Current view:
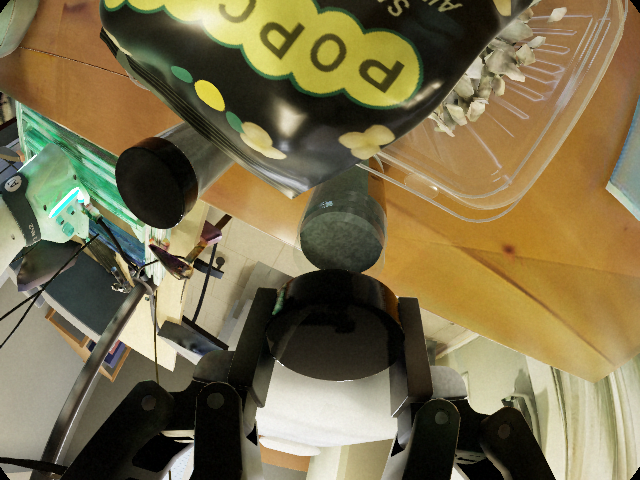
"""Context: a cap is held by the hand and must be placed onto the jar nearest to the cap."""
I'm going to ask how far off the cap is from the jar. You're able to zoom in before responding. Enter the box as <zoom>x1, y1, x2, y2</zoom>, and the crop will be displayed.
<zoom>220, 180, 460, 420</zoom>
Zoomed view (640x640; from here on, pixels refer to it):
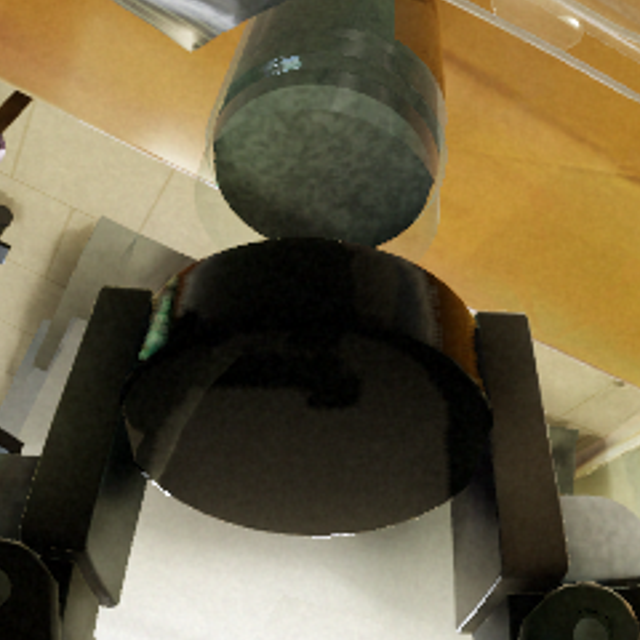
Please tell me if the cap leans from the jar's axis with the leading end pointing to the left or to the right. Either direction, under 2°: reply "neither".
left
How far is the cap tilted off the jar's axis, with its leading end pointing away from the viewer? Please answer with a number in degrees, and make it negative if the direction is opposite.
+6
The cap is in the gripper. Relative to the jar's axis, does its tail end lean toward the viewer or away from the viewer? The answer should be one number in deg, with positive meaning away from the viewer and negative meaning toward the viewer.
-6
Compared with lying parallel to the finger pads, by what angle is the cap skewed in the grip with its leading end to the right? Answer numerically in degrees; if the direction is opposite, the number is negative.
0
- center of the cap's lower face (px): x=308, y=370
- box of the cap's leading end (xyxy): [137, 235, 482, 464]
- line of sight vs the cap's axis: 49°
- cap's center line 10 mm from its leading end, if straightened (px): x=297, y=436
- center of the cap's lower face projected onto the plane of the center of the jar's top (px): x=337, y=179
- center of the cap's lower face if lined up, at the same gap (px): x=286, y=367
